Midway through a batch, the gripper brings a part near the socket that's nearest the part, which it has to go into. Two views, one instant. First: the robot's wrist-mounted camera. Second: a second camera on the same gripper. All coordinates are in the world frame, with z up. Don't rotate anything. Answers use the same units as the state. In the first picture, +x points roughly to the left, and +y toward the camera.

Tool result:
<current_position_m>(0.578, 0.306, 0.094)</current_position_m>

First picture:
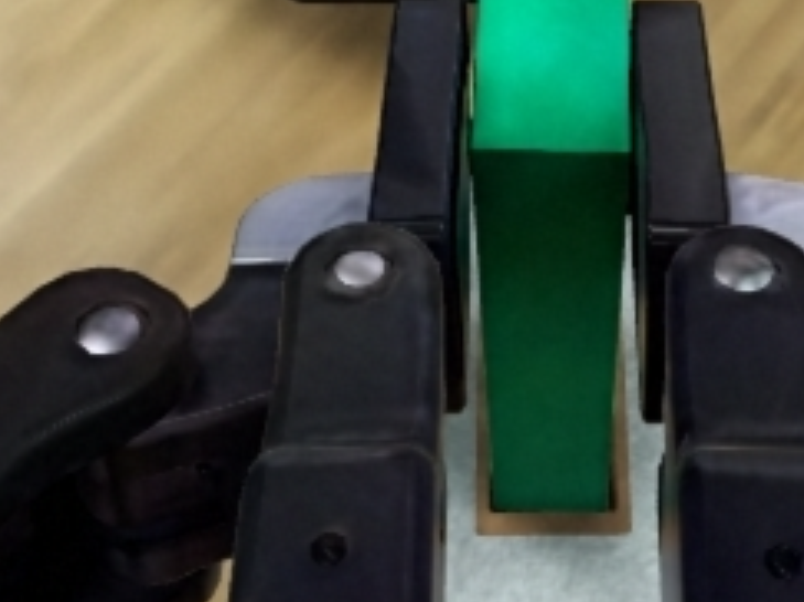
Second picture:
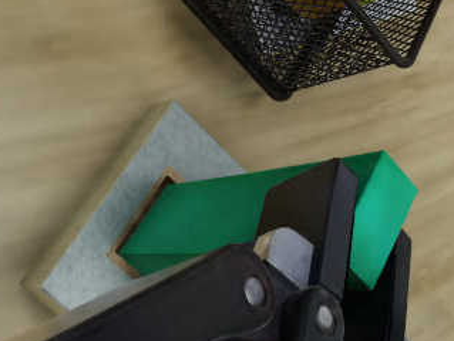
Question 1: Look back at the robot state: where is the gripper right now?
(0.578, 0.306, 0.094)

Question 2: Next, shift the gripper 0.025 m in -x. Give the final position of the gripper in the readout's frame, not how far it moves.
(0.553, 0.306, 0.094)

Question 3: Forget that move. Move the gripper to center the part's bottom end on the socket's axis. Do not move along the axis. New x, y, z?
(0.578, 0.304, 0.094)
